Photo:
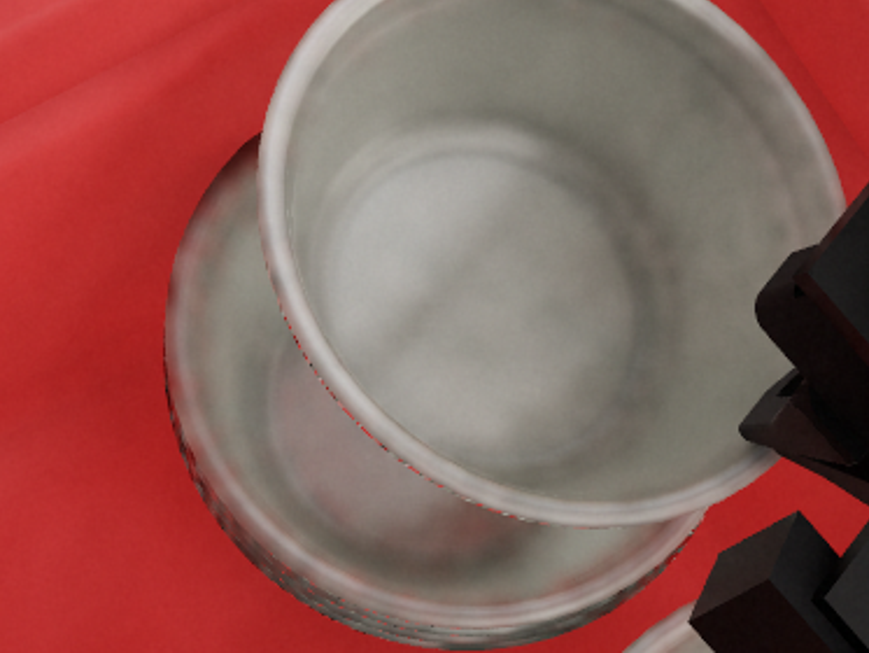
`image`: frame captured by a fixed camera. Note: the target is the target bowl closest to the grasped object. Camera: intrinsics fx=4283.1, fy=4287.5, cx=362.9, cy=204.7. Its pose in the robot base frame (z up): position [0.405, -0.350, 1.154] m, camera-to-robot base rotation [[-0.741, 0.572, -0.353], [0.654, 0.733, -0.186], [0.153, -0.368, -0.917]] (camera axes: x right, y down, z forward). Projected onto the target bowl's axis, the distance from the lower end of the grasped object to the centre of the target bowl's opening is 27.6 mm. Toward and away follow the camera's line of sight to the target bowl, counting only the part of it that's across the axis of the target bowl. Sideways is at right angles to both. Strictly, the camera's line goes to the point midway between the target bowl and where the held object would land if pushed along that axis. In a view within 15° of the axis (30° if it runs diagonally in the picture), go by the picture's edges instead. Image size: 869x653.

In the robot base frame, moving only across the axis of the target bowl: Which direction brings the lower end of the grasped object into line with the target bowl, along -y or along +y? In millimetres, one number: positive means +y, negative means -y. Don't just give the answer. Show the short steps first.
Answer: Move right ≈ -1.1 mm, along [-0.39, 0.92, 0.00]
Move to the far side ≈ -0.2 mm, along [-0.92, -0.39, 0.00]
y: -1.1 × 0.92 + -0.2 × -0.39 = -0.9 mm
=> -0.9

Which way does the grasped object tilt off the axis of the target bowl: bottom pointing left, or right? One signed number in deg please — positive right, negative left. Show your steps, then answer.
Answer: Bottom at x=483, y=304
50 mm back along its center line: x=556, y=229
If it were straight, that would be at x=521, y=229
The difference has a component of 30.5 px right
At about 4.31 px/mm, that's 30.5 / 4.31 = 7.1 mm
Its rear end leans asin(7.1 / 50) = 8° that way, so its bottom points left
=> -8

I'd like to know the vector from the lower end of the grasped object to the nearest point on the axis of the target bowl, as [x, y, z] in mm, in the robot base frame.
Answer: [0.6, -0.9, 0.0]

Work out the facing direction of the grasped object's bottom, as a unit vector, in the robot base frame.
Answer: [0.13, -0.10, -0.99]

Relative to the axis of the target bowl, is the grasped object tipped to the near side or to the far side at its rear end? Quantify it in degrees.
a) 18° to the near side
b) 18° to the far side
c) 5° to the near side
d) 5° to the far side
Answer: d

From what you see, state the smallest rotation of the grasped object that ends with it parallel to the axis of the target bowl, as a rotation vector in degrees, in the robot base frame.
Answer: [6, 8, 0]
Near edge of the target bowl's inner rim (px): x=341, y=573
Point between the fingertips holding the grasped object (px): x=766, y=419
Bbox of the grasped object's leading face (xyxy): [310, 138, 652, 475]
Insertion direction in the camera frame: [-0.15, 0.37, 0.92]
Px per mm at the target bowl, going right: 4.0
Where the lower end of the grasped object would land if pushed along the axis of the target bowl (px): x=463, y=343
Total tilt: 10°
